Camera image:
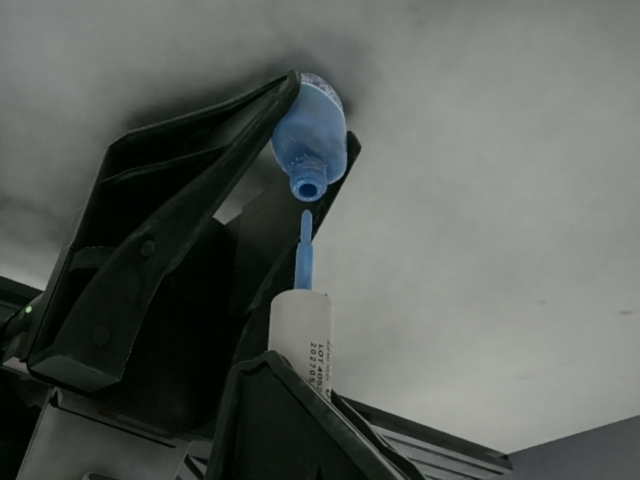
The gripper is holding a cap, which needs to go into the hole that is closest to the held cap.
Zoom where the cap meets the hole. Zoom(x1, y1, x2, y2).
zoom(220, 130, 410, 320)
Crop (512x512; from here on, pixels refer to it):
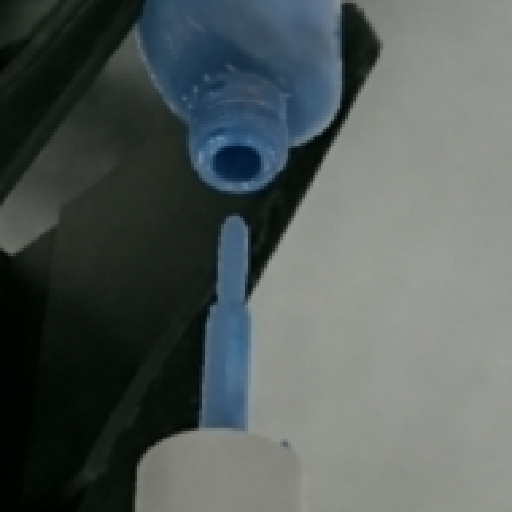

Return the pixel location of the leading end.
[235, 219]

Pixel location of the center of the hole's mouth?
[237, 163]

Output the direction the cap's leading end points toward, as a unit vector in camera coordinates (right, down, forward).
[0.02, -0.77, 0.63]

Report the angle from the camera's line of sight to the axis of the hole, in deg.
44.7°

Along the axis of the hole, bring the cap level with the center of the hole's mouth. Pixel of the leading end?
[237, 122]

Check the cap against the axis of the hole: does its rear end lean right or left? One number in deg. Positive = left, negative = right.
1.1

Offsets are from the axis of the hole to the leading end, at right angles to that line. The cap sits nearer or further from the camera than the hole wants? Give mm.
Nearer, 7.0 mm.
